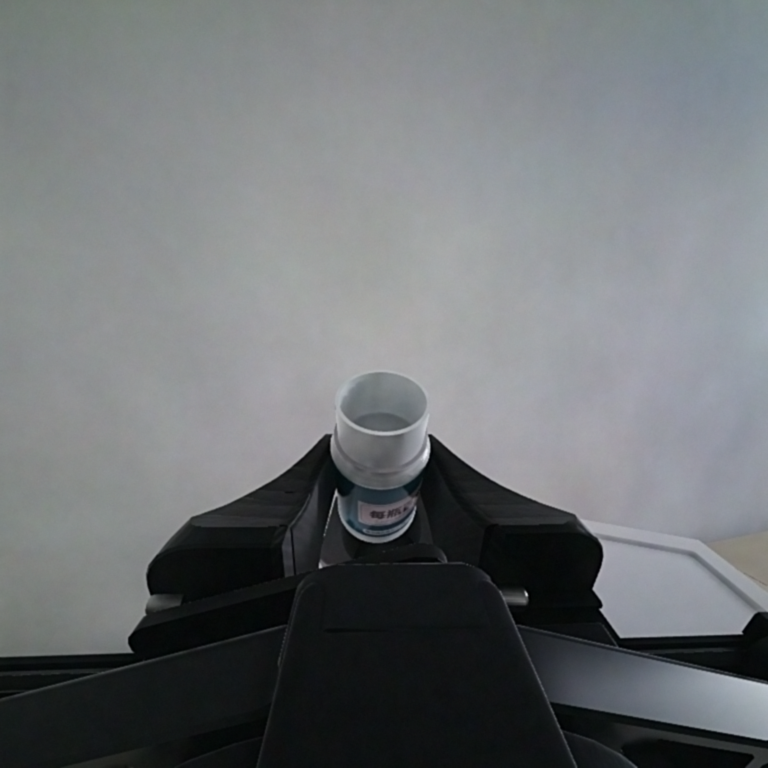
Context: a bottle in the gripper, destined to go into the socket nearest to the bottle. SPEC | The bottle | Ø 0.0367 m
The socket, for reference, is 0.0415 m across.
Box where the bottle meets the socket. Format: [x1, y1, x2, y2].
[190, 310, 540, 660]
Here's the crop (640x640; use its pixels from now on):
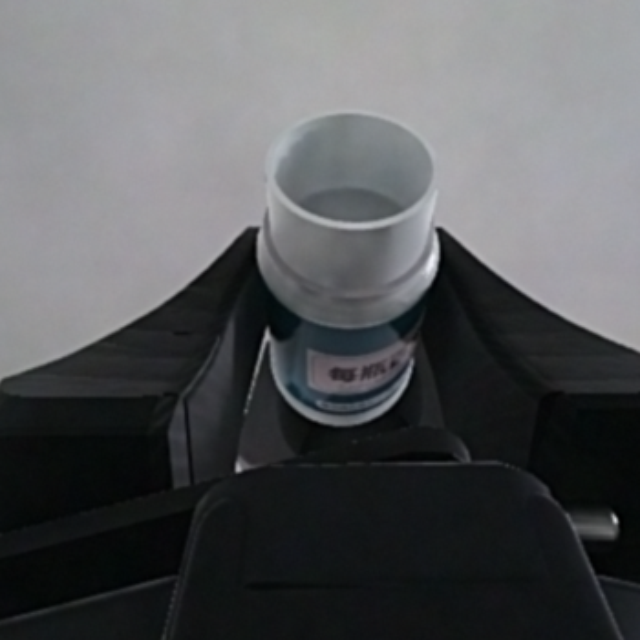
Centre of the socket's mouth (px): (349, 394)
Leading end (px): (341, 353)
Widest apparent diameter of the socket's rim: 150 px
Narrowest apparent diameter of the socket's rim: 140 px
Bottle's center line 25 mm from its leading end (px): (345, 299)
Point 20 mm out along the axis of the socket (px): (342, 349)
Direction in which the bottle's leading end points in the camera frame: [-0.05, 0.78, 0.63]
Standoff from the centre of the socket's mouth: 19 mm
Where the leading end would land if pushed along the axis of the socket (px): (348, 394)

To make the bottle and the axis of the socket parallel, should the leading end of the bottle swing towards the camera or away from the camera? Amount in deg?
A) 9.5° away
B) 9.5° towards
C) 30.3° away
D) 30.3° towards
B

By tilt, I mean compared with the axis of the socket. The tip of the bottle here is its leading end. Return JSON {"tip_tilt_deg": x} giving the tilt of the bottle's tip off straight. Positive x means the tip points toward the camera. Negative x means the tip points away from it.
{"tip_tilt_deg": -9.5}
